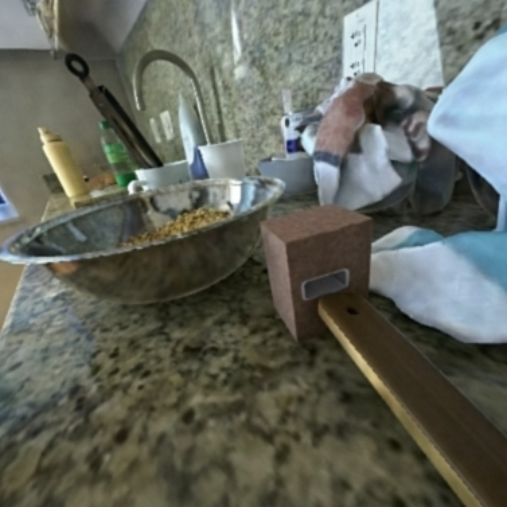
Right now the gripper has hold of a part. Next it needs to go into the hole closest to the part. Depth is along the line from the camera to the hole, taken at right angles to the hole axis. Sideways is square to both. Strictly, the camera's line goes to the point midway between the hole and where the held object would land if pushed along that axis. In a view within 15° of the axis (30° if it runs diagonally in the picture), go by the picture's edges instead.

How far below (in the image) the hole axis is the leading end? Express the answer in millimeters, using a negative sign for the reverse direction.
2.6
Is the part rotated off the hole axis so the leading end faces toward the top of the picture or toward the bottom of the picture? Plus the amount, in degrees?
4 degrees up
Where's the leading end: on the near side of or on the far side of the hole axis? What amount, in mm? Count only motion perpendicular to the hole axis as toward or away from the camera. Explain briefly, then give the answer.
Leading end at x=333, y=298, hole at x=325, y=284
Gap along the axis ≈ 1.9 mm
Pushed straight in, it lands at x=331, y=296
Its miss has a component of 12.2 px to the far side
Scale that way ≈ 1.32 px/mm
Offset = 12.2 / 1.32 = 9.2 mm
=> 9.2 mm to the far side
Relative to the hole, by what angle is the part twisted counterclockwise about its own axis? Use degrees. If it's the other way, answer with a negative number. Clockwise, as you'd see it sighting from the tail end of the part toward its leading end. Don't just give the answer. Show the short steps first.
Across its leading end, its midline runs from x=319, y=300 to x=347, y=295
Matched to the hole, that would run from x=319, y=302 to x=347, y=293
So it's rolled about 8° clockwise
=> -8
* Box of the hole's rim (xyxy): [303, 269, 346, 300]
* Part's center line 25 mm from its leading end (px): x=357, y=326
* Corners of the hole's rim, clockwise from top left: x=303, y=282, x=346, y=269, x=346, y=286, x=305, y=300
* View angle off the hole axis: 42 degrees
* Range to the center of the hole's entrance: 14.6 cm
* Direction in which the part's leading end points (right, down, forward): [-0.24, -0.49, 0.83]
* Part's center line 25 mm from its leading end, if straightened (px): x=360, y=323
